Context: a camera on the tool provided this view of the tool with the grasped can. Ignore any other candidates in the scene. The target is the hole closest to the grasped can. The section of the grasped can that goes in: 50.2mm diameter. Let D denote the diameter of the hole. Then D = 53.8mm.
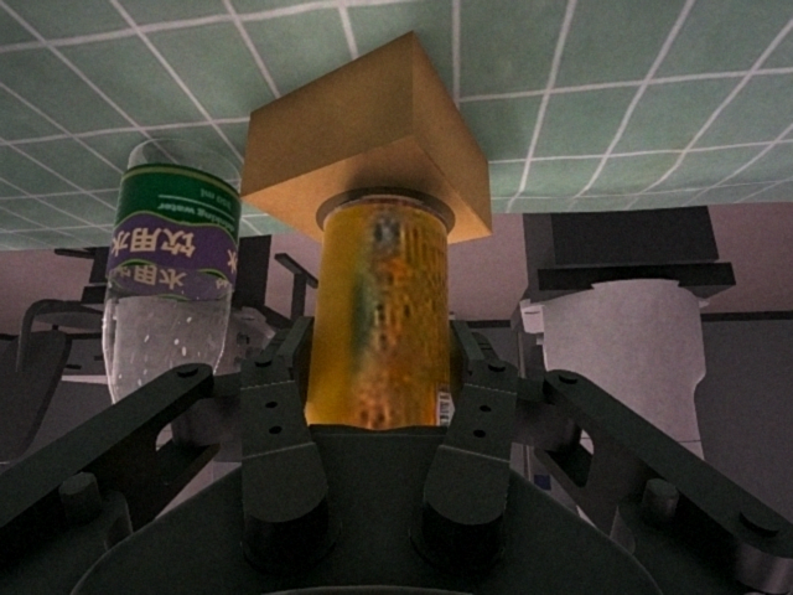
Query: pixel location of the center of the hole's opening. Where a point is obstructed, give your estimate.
x=385, y=223
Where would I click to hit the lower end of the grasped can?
x=386, y=229
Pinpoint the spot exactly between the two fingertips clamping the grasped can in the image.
x=382, y=345
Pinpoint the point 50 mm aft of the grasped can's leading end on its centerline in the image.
x=380, y=352
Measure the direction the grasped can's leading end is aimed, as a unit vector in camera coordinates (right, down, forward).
[0.03, -0.96, 0.29]
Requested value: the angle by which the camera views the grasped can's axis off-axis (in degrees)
64°
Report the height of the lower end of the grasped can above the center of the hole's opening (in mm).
16.1 mm
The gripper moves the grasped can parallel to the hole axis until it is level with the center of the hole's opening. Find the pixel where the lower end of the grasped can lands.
x=386, y=194
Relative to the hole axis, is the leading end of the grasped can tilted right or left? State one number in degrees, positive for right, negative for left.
1
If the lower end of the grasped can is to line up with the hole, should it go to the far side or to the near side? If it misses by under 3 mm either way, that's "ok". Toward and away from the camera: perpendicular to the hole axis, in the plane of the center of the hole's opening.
far side
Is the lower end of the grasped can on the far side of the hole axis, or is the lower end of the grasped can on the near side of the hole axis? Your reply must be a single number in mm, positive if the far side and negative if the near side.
-27.1
